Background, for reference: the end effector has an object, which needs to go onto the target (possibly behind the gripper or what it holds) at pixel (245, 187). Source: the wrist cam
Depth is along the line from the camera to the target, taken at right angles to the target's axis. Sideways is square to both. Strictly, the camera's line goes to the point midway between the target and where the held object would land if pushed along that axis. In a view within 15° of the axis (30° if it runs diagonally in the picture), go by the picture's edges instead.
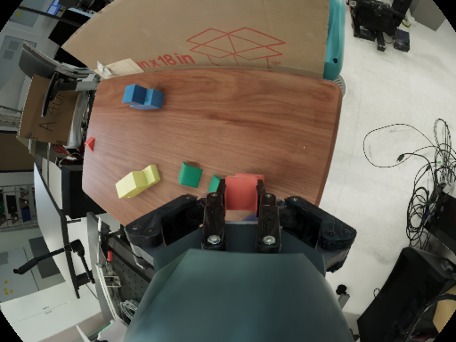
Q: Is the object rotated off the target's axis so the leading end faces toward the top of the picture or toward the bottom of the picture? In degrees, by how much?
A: Up, 7.4°
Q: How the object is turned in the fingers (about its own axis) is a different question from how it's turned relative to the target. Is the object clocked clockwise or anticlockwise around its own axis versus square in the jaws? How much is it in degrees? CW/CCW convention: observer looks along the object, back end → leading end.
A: Clockwise, 1.1°
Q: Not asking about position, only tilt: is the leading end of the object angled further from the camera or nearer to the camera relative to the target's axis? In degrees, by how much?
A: Further, 18.0°
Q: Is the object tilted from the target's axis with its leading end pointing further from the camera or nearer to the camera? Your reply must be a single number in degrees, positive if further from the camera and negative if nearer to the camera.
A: 18.0
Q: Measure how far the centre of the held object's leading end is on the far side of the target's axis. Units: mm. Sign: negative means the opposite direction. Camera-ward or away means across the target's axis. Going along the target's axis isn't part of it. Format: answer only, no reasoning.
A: -2
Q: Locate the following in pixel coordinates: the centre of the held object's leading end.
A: (241, 190)
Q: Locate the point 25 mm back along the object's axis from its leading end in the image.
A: (241, 194)
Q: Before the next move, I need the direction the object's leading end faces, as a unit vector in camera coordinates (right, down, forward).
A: [0.06, -0.03, 1.00]
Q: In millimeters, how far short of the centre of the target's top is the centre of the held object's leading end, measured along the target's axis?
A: Unclear at this size: probably 15 to 38 mm. A closer look would help.
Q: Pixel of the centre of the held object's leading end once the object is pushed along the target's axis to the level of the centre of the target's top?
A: (247, 187)
